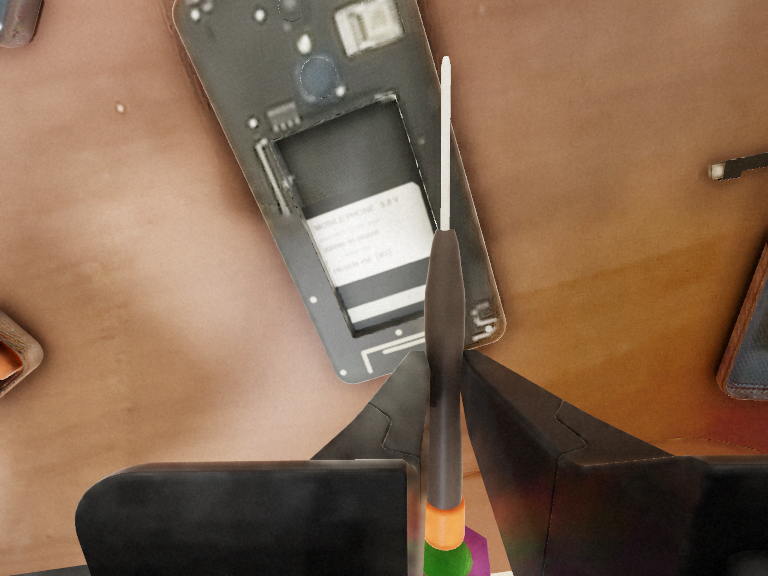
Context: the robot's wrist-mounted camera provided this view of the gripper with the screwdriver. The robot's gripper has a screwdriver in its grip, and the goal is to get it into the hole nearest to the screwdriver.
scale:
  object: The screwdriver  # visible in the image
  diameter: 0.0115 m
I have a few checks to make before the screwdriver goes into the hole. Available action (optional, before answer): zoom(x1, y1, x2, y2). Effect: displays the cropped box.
zoom(350, 386, 540, 576)
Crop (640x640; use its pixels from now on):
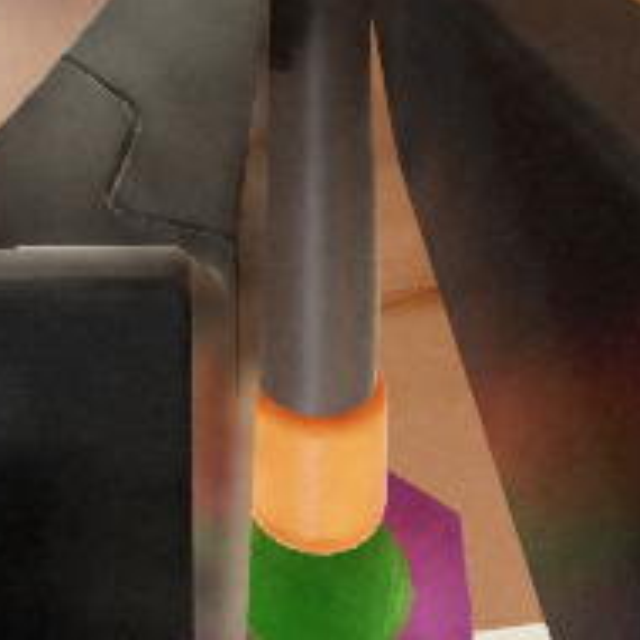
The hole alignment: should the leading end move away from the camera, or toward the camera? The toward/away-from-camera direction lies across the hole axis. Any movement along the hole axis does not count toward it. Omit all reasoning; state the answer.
toward
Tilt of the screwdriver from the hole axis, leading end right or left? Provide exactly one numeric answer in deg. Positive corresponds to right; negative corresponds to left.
5.0
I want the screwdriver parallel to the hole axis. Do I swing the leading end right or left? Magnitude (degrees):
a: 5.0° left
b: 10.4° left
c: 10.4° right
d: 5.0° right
a
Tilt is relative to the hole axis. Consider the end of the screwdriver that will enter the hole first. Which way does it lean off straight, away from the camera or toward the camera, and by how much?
Toward the camera, 7.3°
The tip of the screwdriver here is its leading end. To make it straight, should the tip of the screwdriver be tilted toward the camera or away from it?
The tip should be tilted 7.3° away from the camera.
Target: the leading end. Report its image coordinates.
[314, 505]
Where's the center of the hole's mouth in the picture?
[313, 570]
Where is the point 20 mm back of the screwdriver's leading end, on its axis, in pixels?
[315, 290]
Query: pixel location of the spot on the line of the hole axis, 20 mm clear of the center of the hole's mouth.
[334, 380]
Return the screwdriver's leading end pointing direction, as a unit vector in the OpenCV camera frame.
[0.03, 0.98, 0.20]
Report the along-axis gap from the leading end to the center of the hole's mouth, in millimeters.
2
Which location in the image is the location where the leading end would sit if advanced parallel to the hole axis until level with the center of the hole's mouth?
[312, 523]
